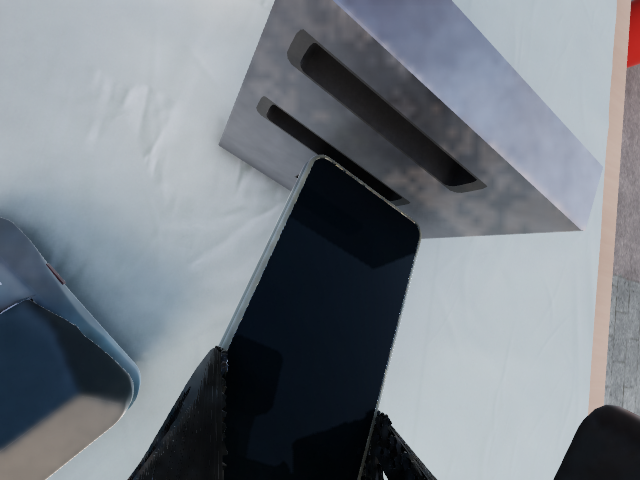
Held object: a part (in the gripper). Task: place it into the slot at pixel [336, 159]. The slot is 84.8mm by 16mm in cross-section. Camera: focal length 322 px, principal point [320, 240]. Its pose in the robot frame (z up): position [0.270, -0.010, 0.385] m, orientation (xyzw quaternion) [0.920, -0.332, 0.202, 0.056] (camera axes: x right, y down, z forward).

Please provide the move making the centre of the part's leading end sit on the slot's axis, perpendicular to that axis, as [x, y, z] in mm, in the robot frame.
[-9.4, 23.1, -2.7]
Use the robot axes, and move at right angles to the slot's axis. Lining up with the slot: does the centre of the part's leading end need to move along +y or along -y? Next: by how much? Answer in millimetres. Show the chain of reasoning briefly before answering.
Move right ≈ -24.3 mm, along [0.35, -0.86, 0.36]
Move farther from the camera ≈ -6.5 mm, along [0.14, -0.34, -0.93]
y: -24.3 × -0.86 + -6.5 × -0.34 = 23.1 mm
So: 23.1 mm +y
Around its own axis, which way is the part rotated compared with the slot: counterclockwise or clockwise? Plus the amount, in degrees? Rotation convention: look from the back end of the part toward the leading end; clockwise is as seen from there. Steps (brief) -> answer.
Across its leading end, its midline runs from [318, 155] to [414, 225]
Matched to the slot, that would run from [318, 155] to [415, 225]
So it's rolled about 1° clockwise
So: 1° clockwise
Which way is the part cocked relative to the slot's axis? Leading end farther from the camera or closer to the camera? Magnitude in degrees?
11° farther
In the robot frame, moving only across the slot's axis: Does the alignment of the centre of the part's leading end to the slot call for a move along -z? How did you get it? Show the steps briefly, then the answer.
Move right ≈ -24.3 mm, along [0.35, -0.86, 0.36]
Move farther from the camera ≈ -6.5 mm, along [0.14, -0.34, -0.93]
z: -24.3 × 0.36 + -6.5 × -0.93 = -2.7 mm
So: yes
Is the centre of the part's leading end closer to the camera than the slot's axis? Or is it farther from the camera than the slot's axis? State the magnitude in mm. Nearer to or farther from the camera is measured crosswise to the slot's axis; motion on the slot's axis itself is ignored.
6.5 mm farther
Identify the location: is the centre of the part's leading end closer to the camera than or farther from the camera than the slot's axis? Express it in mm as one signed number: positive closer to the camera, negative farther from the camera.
-6.5
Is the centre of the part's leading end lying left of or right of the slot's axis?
right
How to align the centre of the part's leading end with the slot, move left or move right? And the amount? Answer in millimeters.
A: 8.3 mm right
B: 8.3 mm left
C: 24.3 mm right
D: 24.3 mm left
D
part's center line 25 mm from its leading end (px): [356, 231]
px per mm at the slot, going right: 1.9
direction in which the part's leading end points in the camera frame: [0.34, -0.85, 0.40]
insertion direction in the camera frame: [0.43, -0.88, 0.22]
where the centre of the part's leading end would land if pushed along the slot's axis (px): [374, 183]
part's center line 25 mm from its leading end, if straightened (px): [351, 232]
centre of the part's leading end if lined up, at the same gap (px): [331, 168]
